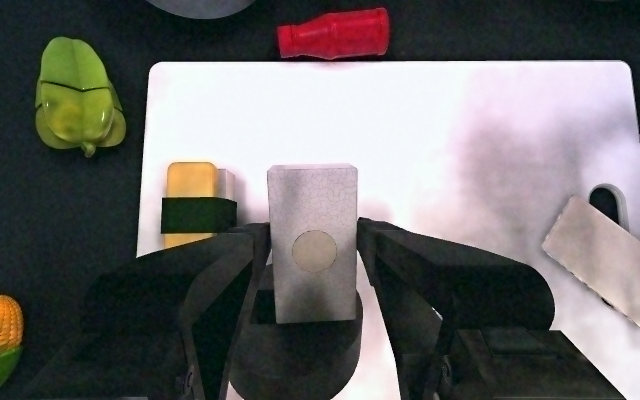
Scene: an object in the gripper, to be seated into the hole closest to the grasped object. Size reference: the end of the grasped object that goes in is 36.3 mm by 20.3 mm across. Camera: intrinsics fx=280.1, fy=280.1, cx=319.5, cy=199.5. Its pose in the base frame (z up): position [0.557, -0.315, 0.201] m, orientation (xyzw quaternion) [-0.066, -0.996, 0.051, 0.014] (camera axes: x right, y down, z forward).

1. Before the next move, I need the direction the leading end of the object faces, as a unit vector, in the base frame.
[0.10, 0.94, -0.33]
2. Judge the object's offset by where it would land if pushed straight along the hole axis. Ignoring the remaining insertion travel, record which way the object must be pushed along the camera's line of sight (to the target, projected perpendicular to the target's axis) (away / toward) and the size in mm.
Away, 6.7 mm
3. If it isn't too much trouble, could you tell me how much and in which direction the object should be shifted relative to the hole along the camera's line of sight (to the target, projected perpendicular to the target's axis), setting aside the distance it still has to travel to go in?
6.7 mm away from the camera
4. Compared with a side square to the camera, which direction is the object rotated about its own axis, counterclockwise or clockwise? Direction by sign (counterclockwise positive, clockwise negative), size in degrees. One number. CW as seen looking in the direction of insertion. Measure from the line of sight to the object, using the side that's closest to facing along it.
1
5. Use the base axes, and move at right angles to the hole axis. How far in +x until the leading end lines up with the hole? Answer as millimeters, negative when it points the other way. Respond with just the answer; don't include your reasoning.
12.2
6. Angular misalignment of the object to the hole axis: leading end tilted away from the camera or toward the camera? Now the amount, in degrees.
Toward, 13°
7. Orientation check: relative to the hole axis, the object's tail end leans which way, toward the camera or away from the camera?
Away
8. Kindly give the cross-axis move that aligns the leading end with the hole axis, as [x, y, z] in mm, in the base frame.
[12.2, -4.5, -5.0]
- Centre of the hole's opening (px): [290, 304]
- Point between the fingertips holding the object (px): [312, 226]
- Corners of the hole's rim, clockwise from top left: [257, 290], [327, 288], [329, 322], [248, 324]
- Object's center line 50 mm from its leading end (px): [312, 210]
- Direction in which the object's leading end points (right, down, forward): [0.02, 0.97, 0.23]
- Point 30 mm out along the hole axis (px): [286, 257]
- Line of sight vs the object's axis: 55°
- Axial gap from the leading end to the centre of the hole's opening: 2.9 mm
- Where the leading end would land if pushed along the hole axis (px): [315, 313]
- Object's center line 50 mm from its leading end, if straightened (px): [313, 220]
